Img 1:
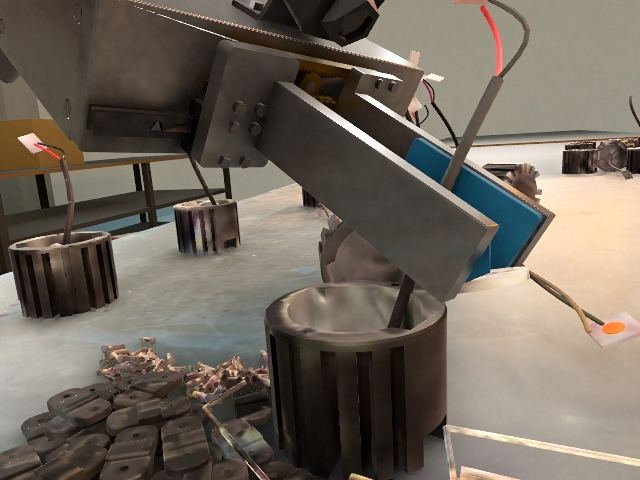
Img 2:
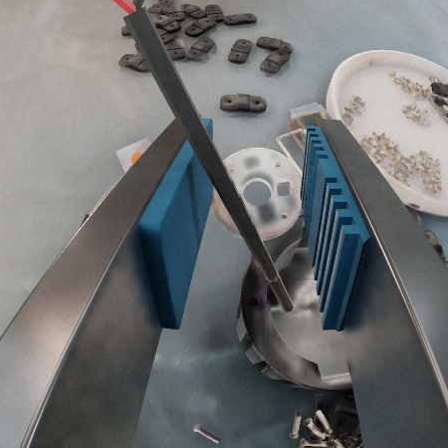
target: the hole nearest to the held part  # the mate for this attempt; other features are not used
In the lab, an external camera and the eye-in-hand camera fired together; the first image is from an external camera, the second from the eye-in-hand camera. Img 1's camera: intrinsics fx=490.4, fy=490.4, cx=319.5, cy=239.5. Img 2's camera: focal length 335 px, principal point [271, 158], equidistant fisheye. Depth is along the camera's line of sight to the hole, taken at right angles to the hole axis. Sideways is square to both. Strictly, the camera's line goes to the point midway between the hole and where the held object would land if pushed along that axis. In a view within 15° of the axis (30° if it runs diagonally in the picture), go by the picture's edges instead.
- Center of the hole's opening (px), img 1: [354, 305]
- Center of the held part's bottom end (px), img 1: [480, 285]
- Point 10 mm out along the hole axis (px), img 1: [352, 271]
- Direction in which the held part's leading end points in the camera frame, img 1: [0.19, 0.98, -0.04]
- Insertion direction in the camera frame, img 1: [0.06, 0.98, 0.21]
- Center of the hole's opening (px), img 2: [339, 295]
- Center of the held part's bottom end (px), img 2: [257, 194]
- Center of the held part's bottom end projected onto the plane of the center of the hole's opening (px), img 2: [255, 202]
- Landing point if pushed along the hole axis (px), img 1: [480, 301]
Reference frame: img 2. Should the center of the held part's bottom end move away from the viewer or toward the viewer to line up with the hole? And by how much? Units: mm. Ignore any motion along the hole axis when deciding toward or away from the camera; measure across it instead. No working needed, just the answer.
Toward, 13.0 mm
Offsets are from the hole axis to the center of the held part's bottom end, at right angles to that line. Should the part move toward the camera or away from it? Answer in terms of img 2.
toward
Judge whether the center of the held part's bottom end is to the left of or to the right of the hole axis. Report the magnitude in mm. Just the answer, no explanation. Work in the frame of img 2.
Left, 32.1 mm
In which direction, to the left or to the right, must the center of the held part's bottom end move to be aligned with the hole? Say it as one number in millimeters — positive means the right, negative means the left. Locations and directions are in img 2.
32.1
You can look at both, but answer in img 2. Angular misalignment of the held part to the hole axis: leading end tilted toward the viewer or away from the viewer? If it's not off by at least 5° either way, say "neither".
Away
